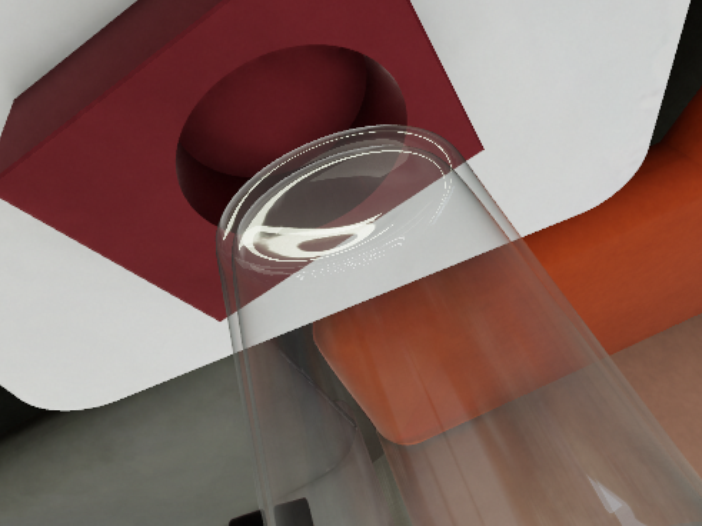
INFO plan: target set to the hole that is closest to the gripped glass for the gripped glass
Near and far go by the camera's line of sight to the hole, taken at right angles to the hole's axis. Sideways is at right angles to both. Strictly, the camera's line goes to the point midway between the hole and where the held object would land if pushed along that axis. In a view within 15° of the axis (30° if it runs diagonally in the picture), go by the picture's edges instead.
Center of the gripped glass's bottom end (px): (338, 207)
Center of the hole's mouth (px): (297, 153)
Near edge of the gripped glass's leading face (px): (305, 139)
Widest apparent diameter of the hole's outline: 240 px
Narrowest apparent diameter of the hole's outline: 180 px
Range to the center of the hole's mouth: 16.0 cm
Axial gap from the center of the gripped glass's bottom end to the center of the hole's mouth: 23.2 mm
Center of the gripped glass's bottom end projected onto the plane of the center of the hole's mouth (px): (314, 160)
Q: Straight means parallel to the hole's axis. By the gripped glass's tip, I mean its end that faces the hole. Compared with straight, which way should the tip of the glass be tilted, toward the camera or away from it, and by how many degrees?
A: Away from the camera, 10°
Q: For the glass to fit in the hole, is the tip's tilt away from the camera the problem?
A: No
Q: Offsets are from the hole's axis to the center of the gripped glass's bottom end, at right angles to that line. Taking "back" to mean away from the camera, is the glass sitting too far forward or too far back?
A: too far back
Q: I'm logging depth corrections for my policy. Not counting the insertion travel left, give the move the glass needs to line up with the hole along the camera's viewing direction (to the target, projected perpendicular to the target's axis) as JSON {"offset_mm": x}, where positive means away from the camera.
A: {"offset_mm": -6.4}
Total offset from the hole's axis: 7.7 mm
